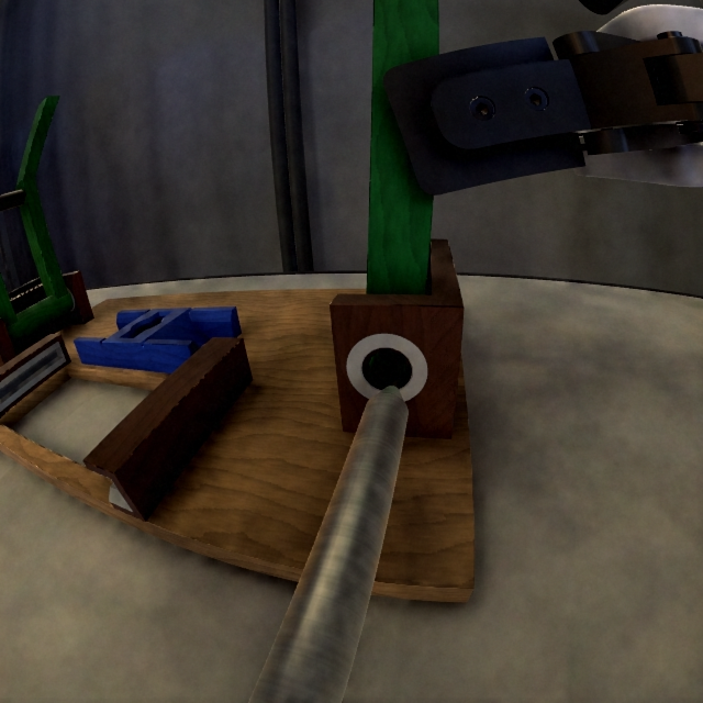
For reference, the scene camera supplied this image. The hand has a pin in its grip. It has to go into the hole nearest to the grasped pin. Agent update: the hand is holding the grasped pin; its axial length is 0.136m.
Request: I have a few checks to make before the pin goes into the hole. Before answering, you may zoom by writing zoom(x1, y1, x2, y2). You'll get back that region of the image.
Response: zoom(300, 300, 490, 490)
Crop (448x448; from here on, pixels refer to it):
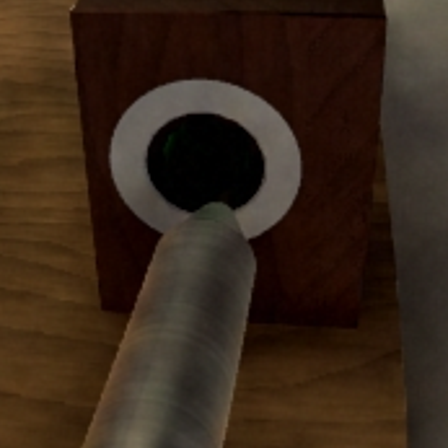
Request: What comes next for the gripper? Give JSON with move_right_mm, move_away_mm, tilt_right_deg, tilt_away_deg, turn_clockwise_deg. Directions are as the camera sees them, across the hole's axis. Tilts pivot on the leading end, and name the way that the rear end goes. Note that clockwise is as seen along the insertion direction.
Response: {"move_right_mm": -2.3, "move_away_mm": 1.9, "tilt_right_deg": 2, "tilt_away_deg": 3, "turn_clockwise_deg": 0}
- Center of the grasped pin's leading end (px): (216, 217)
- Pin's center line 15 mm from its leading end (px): (191, 313)
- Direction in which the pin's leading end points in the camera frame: [0.23, -0.42, 0.88]
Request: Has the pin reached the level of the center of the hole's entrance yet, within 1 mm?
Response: No
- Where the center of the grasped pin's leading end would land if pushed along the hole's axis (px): (228, 155)
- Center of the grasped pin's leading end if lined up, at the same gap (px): (190, 227)
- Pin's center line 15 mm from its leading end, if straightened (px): (196, 322)
